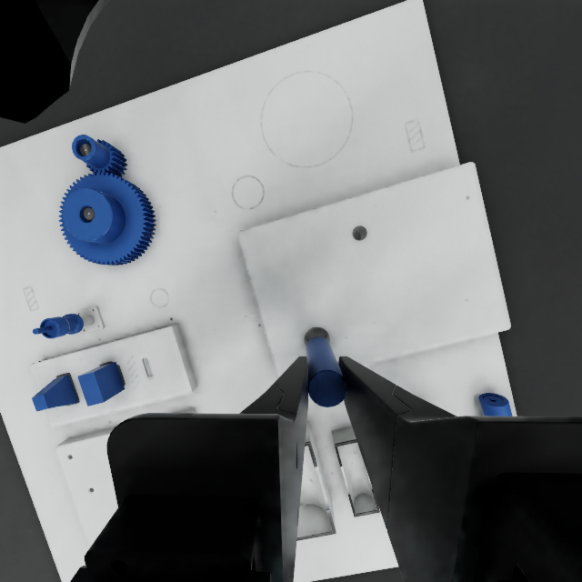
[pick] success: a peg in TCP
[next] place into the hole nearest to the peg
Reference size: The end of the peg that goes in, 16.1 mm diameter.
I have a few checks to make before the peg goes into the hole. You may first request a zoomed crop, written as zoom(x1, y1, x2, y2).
zoom(250, 300, 360, 410)
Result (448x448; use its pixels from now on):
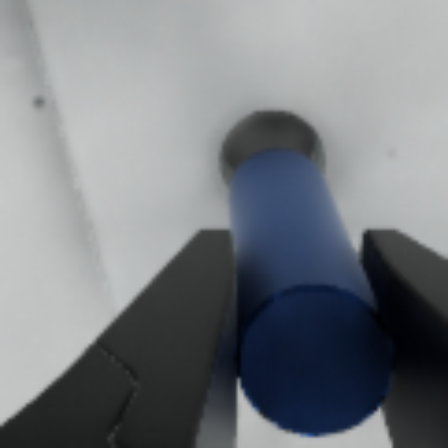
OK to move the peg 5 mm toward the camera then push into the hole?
Yes. It's already straight, so go ahead.
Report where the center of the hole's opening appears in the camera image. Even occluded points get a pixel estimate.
[272, 161]
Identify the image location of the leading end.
[278, 196]
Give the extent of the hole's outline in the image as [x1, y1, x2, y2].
[220, 110, 325, 212]
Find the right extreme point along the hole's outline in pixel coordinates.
[324, 151]
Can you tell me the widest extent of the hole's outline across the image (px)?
105
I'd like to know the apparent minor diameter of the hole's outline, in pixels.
102
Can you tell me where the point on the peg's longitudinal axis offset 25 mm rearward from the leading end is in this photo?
[292, 260]
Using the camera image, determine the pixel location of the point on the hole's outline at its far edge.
[283, 212]
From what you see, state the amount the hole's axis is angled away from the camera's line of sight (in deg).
17
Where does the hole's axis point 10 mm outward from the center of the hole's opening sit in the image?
[277, 181]
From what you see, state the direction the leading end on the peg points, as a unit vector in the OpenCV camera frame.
[0.05, -0.06, 1.00]
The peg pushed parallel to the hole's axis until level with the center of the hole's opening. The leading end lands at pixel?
[276, 191]
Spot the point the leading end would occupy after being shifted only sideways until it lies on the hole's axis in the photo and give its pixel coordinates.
[273, 166]
